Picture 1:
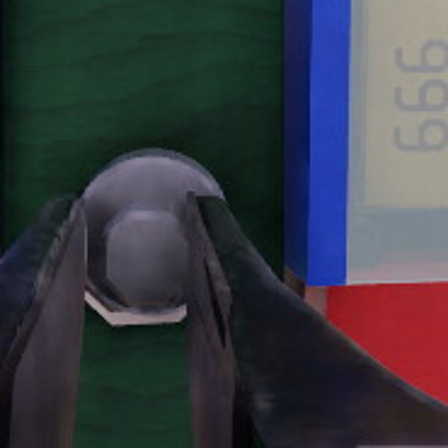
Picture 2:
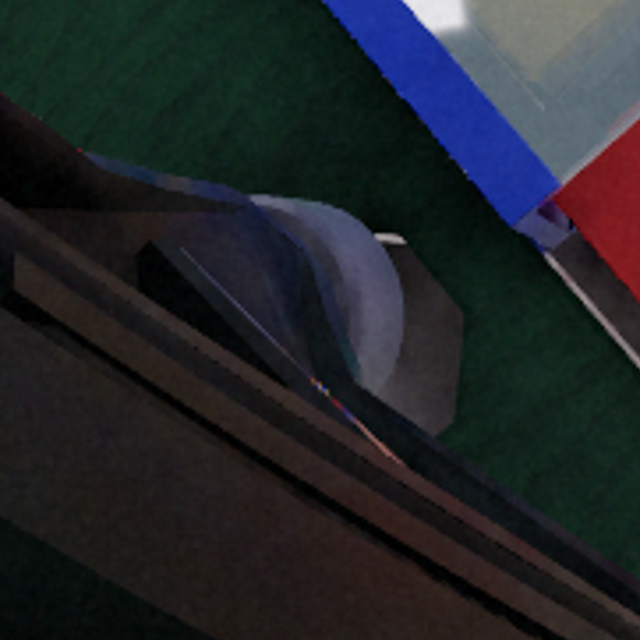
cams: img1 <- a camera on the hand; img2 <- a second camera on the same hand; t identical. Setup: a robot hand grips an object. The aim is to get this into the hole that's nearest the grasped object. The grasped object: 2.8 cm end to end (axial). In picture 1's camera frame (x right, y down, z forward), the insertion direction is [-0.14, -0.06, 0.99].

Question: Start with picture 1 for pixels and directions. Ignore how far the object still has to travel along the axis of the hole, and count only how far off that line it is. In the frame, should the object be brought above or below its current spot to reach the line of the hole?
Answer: Below
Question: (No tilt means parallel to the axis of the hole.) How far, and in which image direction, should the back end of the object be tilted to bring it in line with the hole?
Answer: 8.3° to the right
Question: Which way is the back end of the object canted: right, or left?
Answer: It's canted left.
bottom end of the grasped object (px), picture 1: [153, 222]
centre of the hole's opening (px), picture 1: [145, 245]
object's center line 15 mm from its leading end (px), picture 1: [151, 241]
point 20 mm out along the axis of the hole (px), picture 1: [159, 273]
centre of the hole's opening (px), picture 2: [333, 357]
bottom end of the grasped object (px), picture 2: [300, 315]
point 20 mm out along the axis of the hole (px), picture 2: [268, 346]
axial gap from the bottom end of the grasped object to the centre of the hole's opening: 4.3 mm
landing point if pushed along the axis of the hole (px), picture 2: [314, 318]
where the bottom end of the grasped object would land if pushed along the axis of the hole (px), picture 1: [150, 217]
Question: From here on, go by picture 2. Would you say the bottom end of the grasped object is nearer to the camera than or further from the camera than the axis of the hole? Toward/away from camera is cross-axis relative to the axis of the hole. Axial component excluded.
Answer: further
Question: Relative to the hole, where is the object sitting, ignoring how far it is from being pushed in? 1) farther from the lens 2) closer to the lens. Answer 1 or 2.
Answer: 1
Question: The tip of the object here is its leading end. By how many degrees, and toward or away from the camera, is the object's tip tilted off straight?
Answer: 5.6 degrees, toward the camera.
